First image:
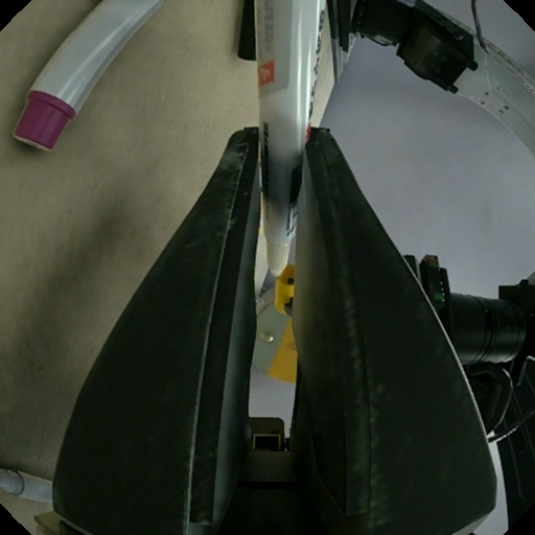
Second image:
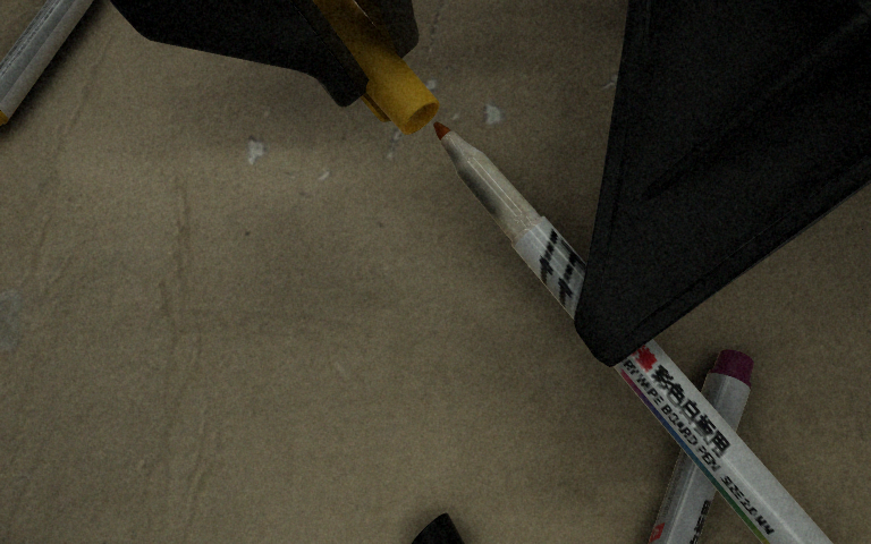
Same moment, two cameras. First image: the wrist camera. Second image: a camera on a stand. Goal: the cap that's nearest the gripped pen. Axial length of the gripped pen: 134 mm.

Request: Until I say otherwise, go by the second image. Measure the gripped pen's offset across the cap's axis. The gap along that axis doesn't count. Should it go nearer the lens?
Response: Yes
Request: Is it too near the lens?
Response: No
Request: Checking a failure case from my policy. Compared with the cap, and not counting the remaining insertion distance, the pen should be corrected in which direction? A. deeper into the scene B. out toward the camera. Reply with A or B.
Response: B
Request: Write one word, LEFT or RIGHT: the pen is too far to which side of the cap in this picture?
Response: RIGHT
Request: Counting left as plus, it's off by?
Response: -1.7 mm
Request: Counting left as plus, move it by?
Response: 1.7 mm
